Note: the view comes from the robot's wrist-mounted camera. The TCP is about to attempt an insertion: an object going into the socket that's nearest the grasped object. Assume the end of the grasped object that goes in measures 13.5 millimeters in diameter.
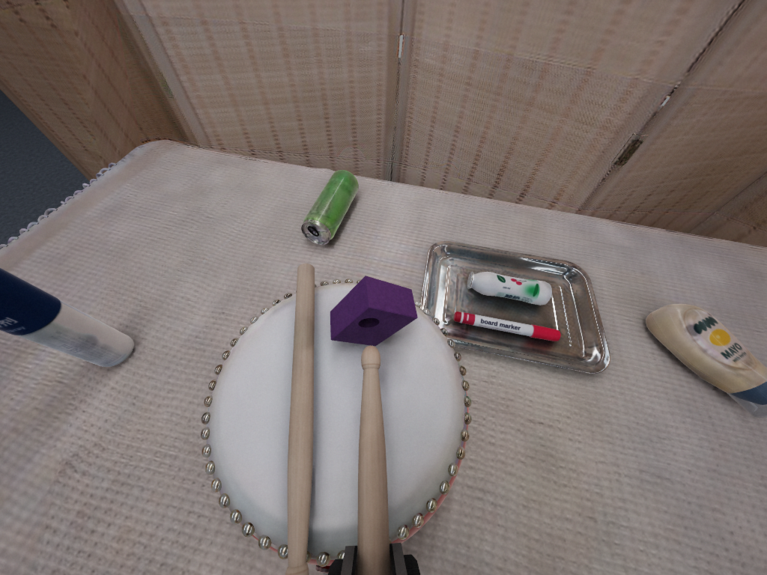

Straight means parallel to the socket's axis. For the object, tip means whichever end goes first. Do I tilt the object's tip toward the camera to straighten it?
No.

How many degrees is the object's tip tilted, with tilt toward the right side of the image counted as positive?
5°

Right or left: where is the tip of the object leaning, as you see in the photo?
right

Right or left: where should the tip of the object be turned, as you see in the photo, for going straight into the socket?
left
